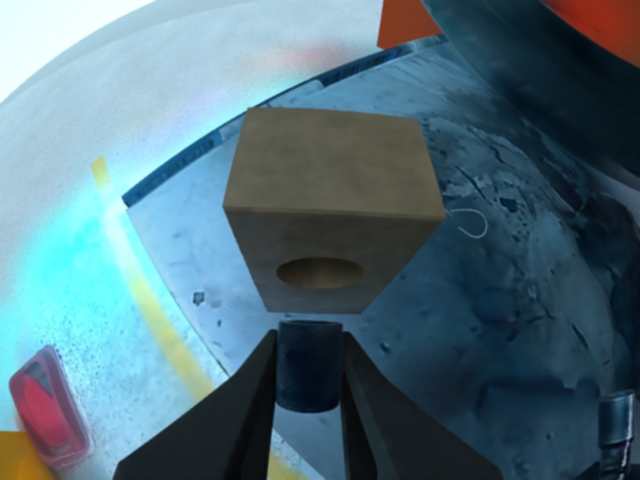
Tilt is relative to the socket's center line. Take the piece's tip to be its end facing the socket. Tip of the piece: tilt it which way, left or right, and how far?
2° to the left

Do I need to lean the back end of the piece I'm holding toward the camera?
Yes.

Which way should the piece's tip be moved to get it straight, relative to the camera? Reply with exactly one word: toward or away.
away

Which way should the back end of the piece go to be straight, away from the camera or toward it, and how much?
Toward the camera, 15 degrees.

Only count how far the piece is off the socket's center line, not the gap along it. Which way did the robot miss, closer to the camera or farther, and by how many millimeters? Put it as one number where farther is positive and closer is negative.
+20 mm

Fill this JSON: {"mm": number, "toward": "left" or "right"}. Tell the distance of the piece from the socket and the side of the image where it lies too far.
{"mm": 3, "toward": "left"}

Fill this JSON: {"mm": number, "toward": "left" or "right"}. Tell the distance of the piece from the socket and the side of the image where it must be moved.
{"mm": 3, "toward": "right"}

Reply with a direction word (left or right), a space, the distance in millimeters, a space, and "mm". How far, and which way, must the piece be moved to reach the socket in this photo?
right 3 mm
